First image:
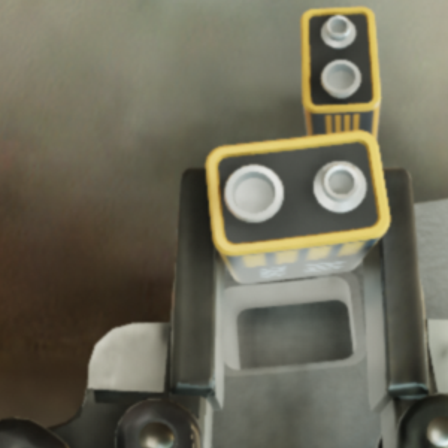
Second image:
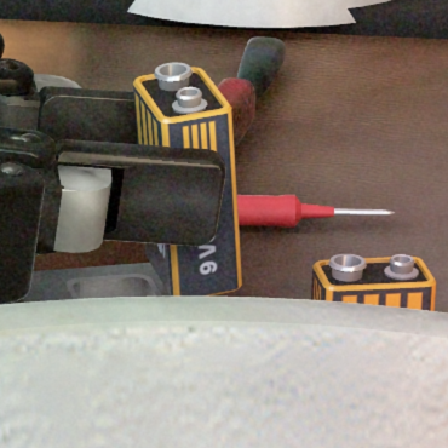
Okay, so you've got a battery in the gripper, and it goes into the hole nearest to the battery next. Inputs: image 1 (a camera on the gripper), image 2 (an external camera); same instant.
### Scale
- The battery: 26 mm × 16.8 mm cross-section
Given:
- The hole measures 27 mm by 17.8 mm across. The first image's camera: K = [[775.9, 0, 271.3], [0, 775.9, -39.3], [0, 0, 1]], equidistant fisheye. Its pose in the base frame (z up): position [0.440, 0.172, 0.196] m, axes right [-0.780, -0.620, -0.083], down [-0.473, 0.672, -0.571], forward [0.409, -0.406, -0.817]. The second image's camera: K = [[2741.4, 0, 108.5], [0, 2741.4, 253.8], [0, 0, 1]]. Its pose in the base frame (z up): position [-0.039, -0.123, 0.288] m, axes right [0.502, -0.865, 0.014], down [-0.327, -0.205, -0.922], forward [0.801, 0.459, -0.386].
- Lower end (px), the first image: (292, 237)
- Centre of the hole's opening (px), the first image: (286, 323)
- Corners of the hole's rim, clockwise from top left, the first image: (218, 287), (348, 274), (357, 358), (223, 370)
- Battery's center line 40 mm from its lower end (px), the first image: (296, 198)
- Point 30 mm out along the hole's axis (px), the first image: (275, 298)
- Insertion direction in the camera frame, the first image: [0.08, 0.57, 0.82]
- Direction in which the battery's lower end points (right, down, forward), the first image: [0.01, 0.49, 0.87]
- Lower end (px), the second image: (193, 271)
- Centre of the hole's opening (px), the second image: (120, 301)
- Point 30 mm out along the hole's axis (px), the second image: (122, 179)
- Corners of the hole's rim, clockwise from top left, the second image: (70, 282), (144, 276), (172, 322), (95, 328)
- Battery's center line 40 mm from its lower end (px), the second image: (183, 113)
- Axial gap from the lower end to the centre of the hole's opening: 7 mm
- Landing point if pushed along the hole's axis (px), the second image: (192, 301)
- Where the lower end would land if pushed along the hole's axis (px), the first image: (294, 246)
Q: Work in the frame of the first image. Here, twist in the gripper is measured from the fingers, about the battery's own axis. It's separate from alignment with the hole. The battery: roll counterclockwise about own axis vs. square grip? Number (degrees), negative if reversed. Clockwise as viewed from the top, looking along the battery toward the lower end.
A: +7
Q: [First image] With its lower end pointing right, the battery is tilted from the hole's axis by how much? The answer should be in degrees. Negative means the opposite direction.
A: -4
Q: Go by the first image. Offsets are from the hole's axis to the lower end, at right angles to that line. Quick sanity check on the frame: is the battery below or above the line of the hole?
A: Above
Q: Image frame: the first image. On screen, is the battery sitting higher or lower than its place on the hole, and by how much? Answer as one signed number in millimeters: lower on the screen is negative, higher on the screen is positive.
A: +17 mm
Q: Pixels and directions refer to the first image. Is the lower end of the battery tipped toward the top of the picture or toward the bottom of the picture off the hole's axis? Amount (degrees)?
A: Up, 6 degrees
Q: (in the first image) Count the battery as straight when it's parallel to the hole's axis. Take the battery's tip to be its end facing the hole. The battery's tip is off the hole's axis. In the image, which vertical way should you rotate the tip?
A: Down
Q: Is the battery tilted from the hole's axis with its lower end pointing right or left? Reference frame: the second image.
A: Right
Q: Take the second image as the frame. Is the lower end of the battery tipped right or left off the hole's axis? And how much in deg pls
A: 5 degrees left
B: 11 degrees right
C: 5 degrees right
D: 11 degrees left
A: C
